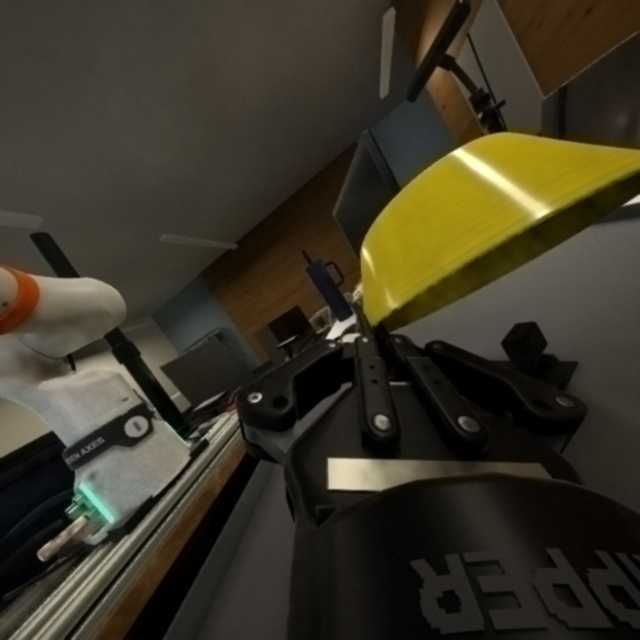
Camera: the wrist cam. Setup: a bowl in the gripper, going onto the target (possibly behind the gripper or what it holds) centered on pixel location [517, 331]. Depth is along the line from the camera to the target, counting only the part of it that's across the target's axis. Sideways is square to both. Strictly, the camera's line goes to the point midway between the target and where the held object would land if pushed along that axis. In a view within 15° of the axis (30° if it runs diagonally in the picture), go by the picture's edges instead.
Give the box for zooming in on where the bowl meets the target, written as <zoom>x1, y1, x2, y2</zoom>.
<zoom>250, 60, 640, 450</zoom>
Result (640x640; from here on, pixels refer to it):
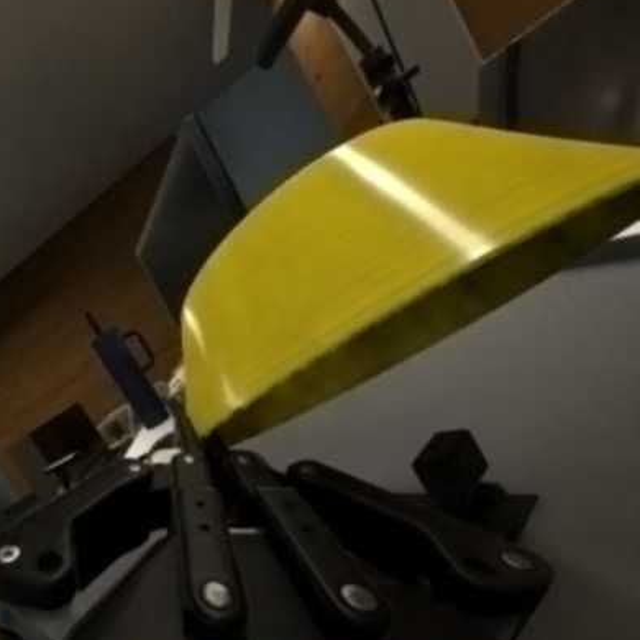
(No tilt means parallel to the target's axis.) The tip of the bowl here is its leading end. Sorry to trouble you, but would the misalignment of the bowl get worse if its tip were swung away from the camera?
No
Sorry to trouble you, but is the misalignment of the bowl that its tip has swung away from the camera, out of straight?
No
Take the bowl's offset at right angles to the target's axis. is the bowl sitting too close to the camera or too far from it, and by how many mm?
too close to the camera, 18.0 mm
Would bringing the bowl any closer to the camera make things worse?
Yes
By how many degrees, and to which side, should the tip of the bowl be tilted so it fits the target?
6° to the left
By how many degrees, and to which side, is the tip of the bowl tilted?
6° to the right
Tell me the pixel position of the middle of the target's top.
(438, 445)
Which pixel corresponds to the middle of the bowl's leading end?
(372, 364)
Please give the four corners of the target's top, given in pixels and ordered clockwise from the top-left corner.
(433, 431), (468, 426), (444, 461), (408, 463)
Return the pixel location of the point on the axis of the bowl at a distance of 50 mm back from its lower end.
(308, 275)
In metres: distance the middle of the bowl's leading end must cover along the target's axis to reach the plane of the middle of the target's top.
0.0547 m
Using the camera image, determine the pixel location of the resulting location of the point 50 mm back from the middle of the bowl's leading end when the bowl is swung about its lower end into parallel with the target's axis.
(315, 264)
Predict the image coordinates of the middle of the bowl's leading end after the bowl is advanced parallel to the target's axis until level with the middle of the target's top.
(431, 467)
